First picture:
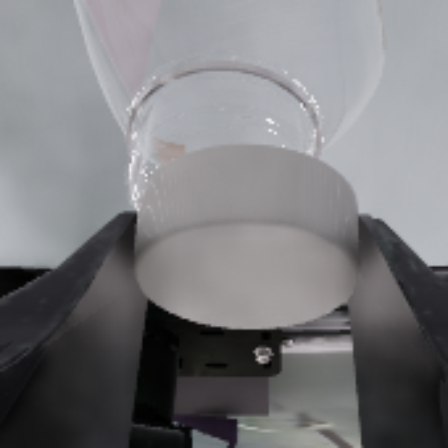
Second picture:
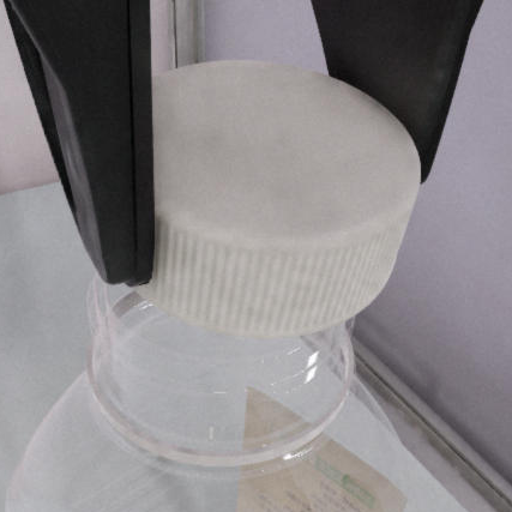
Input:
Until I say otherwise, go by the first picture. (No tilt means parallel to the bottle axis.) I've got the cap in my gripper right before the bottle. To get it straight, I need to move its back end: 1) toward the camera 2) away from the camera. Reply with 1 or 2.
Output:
1
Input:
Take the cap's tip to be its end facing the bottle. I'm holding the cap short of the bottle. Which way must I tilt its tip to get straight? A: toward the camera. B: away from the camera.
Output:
B
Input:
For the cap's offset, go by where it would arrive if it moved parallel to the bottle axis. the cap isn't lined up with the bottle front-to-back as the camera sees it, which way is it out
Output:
forward, toward the camera
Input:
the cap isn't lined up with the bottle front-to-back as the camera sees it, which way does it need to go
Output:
back, away from the camera
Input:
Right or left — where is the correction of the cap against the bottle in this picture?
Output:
Left
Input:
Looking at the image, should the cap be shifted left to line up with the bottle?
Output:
Yes
